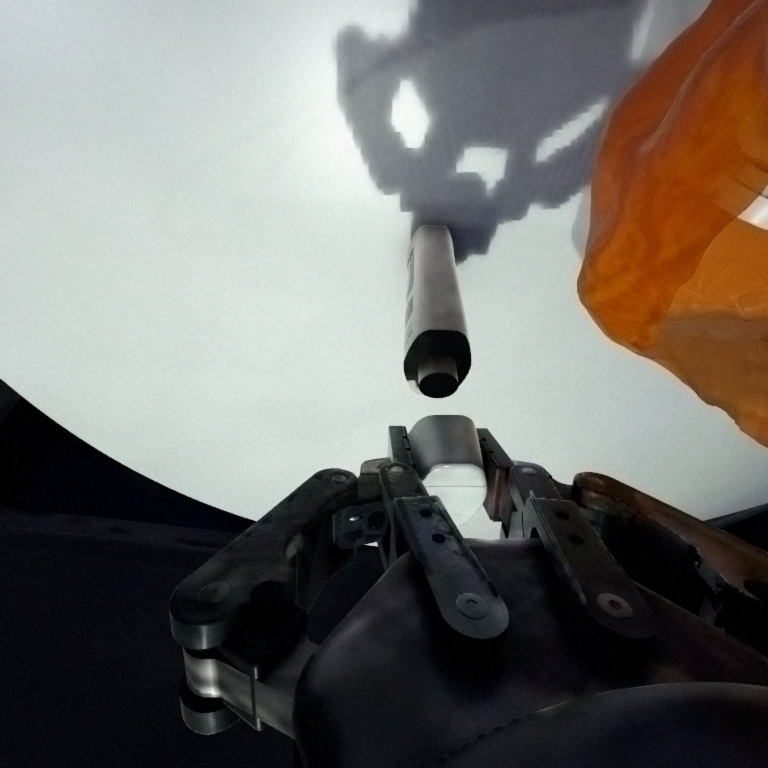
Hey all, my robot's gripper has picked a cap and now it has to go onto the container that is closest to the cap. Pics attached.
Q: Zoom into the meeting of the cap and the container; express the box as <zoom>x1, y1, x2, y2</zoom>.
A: <zoom>360, 360, 550, 550</zoom>
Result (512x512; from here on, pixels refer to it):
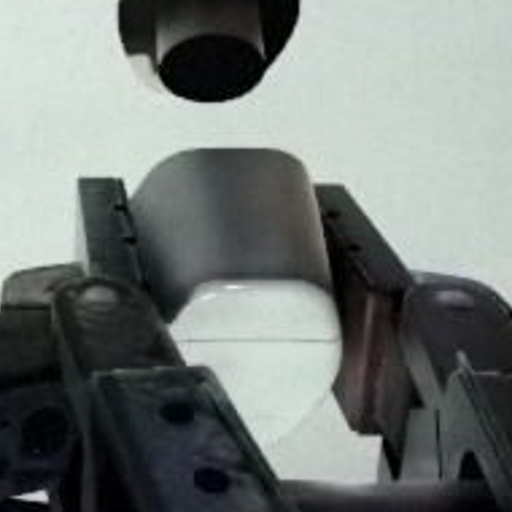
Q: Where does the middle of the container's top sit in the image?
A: [211, 70]
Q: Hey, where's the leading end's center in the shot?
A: [213, 245]
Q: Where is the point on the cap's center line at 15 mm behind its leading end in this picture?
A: [227, 330]
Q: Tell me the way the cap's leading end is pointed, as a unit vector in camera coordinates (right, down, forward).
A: [-0.03, -0.69, 0.72]
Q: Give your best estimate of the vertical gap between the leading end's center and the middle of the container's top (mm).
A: 31 mm
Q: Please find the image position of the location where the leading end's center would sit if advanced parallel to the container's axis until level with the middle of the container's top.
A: [203, 92]
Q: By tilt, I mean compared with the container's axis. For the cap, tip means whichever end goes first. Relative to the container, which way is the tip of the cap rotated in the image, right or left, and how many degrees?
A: Left, 4.3 degrees
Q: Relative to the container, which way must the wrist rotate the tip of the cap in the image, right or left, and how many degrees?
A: Right, 4.3 degrees
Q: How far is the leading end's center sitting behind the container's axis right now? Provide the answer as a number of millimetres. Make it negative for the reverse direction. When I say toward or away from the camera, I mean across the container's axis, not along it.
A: +6
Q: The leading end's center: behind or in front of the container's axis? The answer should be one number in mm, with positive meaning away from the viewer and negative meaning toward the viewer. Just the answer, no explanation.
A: +6
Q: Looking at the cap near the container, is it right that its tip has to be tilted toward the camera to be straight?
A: Yes
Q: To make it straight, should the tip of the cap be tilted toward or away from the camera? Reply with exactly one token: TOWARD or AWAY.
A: TOWARD
